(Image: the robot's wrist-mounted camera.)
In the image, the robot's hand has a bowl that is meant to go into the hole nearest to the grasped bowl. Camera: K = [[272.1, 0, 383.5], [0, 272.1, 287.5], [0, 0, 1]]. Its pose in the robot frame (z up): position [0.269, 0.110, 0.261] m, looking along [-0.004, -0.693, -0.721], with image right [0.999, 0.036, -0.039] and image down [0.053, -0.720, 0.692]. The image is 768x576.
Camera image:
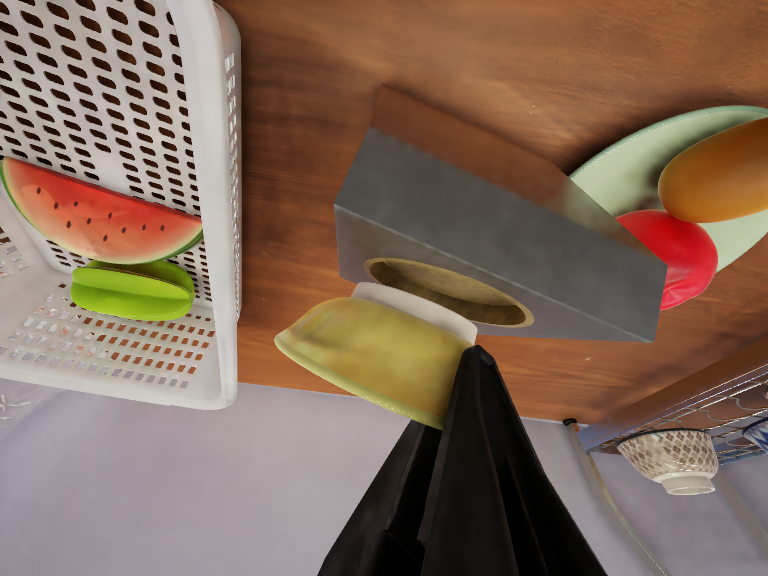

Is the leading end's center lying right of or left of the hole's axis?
Left
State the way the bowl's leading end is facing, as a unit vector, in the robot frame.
[0.32, 0.55, -0.77]
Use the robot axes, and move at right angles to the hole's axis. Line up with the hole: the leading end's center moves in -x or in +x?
+x
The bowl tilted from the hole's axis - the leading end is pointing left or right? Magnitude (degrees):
Right, 0.6 degrees
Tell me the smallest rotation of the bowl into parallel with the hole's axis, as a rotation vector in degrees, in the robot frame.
[-1, 1, 0]
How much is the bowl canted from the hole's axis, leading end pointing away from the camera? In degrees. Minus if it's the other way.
-0.6
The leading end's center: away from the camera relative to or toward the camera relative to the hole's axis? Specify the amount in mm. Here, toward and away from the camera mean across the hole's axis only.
Hard to tell from this view: somewhere between 13.0 mm toward and 2.0 mm toward. A closer look or another angle would help.
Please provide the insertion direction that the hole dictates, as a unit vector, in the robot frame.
[0.31, 0.54, -0.78]
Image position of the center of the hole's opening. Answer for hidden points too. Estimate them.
[441, 296]
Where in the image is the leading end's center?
[415, 307]
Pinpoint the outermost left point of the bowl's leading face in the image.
[358, 286]
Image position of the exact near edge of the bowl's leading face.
[416, 295]
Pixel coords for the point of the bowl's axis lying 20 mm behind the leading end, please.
[402, 342]
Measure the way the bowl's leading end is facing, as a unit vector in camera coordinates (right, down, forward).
[0.37, -0.91, 0.18]
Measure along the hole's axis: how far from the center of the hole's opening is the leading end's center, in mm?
12.2 mm
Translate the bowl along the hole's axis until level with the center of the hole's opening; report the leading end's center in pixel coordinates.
[422, 287]
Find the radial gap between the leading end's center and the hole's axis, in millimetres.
13.2 mm
